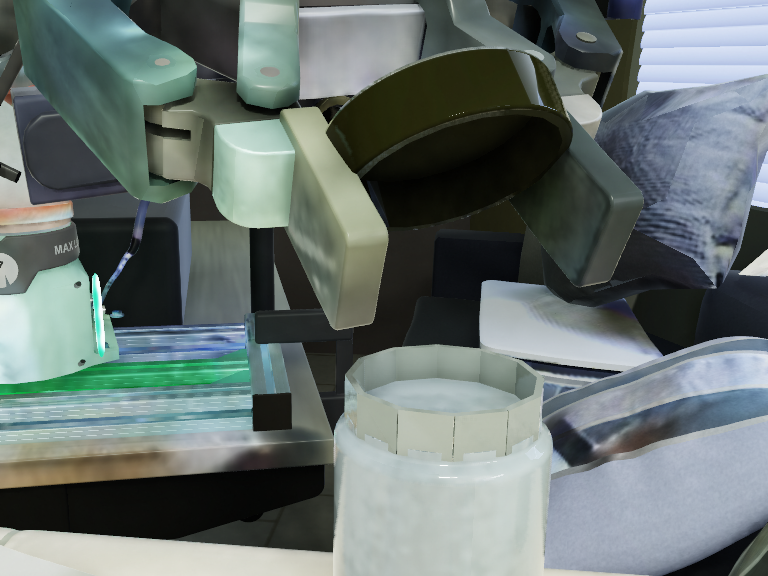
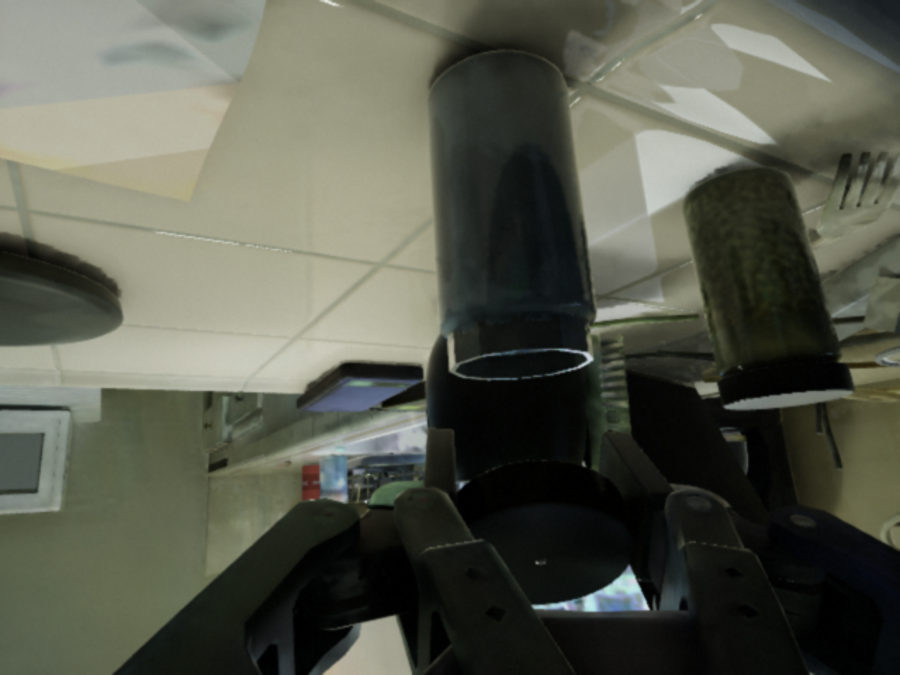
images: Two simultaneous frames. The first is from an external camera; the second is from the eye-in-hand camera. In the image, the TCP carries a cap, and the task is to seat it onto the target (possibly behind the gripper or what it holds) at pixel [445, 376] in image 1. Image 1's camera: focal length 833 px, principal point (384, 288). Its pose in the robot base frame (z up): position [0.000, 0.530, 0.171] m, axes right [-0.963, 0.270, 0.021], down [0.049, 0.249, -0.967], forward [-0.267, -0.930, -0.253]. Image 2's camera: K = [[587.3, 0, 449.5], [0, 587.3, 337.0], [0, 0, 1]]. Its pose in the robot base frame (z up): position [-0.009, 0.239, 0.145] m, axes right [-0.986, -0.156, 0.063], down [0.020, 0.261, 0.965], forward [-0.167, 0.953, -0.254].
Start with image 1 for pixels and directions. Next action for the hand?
Swing the cap's back end 20° right and 32° to the near side, pivoting on its leading end. Shift the cap 0.7 mm to the far side. Then guide it straight on.
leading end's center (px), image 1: (455, 177)
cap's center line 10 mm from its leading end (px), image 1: (439, 129)
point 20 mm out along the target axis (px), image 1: (449, 275)
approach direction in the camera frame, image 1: [-0.02, 0.97, 0.25]
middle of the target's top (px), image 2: (521, 366)
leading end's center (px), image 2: (534, 515)
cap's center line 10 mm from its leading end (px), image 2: (539, 551)
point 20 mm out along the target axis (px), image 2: (528, 441)
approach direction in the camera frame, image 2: [-0.06, -0.97, 0.25]
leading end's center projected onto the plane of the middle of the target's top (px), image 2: (520, 366)
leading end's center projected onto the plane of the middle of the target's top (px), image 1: (447, 377)
